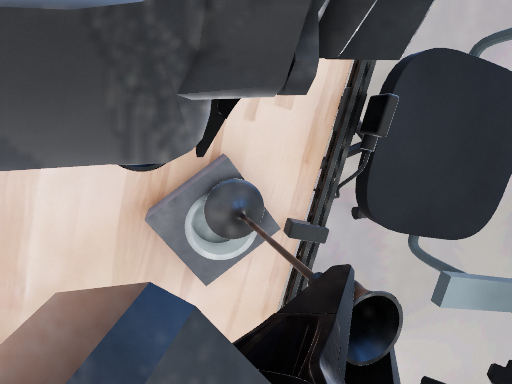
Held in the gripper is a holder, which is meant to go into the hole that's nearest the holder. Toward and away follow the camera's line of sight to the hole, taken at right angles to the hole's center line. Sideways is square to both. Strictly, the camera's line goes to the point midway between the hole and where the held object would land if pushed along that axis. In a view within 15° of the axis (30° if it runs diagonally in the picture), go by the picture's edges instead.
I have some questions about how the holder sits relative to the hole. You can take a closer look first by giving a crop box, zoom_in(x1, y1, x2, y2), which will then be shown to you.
zoom_in(130, 120, 380, 370)
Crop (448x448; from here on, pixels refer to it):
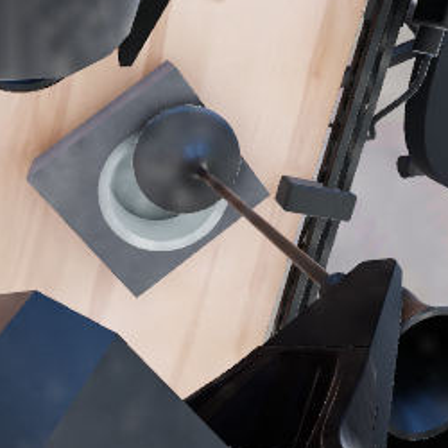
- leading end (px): [187, 159]
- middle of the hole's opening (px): [166, 189]
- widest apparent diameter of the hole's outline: 113 px
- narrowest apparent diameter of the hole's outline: 104 px
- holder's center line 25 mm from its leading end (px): [197, 168]
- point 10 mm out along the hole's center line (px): [168, 195]
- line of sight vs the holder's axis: 19°
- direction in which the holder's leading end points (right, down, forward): [-0.31, -0.16, 0.94]
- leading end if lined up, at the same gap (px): [166, 192]
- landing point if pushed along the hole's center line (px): [185, 157]
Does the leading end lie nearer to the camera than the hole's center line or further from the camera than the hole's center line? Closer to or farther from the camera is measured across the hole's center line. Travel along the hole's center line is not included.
nearer
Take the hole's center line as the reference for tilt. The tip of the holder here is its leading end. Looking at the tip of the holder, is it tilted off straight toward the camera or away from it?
Away
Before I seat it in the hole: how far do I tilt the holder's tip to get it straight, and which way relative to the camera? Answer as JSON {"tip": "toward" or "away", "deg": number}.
{"tip": "toward", "deg": 2}
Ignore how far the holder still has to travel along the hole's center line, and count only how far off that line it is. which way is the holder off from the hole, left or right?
right
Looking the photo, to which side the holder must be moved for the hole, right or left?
Left
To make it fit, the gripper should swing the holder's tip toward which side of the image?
Right
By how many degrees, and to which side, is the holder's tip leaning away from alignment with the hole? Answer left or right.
6 degrees, left
